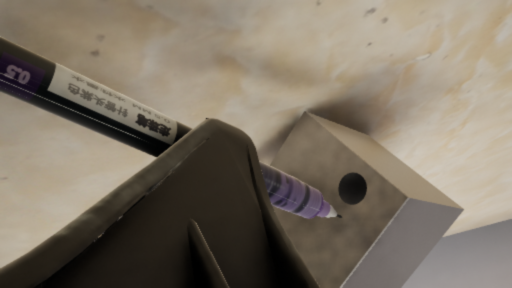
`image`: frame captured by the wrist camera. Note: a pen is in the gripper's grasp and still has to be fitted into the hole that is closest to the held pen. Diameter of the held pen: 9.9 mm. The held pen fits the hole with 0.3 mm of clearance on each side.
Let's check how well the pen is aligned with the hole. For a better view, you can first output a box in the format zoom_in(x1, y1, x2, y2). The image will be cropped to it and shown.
zoom_in(240, 118, 410, 288)
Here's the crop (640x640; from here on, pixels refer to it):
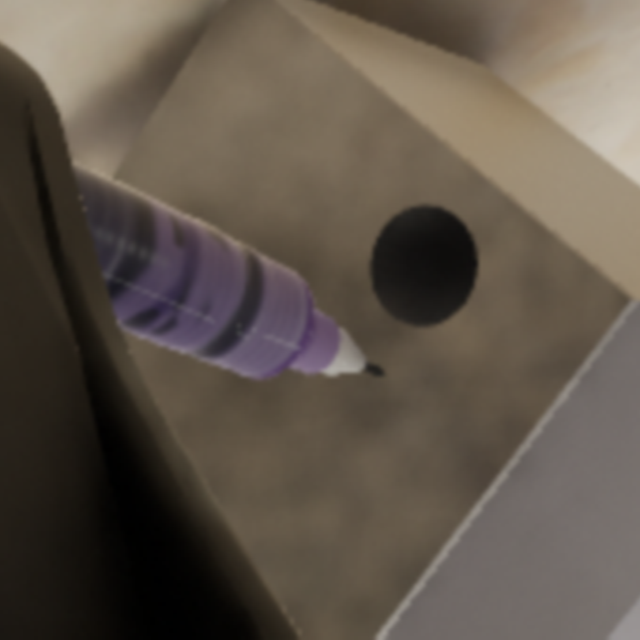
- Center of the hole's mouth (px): (422, 265)
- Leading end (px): (383, 374)
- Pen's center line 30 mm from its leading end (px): (141, 266)
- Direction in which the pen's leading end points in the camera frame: [0.72, 0.36, 0.60]
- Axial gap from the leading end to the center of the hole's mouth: 2.3 mm
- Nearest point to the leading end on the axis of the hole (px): (409, 262)
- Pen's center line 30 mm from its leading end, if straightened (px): (165, 350)
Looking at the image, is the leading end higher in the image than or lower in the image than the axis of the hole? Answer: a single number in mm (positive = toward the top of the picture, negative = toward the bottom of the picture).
-9.7
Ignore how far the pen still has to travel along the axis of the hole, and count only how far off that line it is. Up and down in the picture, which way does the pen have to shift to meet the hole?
Up
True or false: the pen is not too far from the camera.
False
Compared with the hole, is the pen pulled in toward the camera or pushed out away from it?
Pushed out
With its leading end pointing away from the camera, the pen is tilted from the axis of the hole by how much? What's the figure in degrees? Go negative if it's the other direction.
-8
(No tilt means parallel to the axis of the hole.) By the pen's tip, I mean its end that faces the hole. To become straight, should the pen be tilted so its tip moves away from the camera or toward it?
It should be tilted so its tip moves away from the camera.
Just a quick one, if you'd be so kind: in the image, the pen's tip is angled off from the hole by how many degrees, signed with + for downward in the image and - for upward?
+11°
